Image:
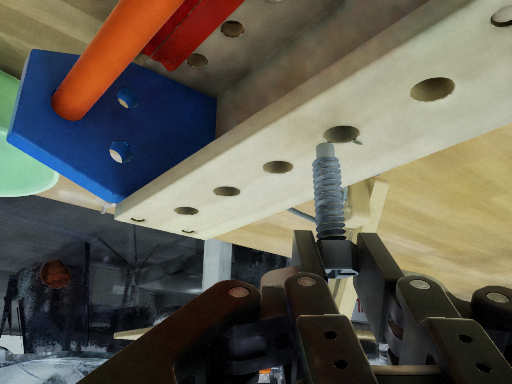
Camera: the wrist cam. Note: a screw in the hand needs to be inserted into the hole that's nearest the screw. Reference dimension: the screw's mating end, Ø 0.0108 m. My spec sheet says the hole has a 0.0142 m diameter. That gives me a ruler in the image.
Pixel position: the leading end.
[324, 146]
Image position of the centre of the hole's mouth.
[341, 134]
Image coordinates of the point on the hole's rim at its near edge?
[341, 125]
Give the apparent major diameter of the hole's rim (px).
36 px
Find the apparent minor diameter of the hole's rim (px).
17 px
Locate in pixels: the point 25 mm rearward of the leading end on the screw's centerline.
[329, 205]
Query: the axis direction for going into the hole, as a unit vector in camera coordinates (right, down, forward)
[0.01, -0.92, 0.38]
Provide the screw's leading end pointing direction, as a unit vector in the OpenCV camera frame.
[-0.01, -0.93, 0.37]
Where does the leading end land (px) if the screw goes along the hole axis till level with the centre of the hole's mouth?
[324, 132]
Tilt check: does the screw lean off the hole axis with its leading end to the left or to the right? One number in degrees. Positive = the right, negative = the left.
-1
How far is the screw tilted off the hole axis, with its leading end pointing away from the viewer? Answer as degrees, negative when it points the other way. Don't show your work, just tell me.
-1
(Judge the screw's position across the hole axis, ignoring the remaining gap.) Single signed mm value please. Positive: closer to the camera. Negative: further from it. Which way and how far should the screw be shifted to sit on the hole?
-2.9
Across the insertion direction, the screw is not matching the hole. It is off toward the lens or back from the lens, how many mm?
Toward the lens, 2.9 mm.
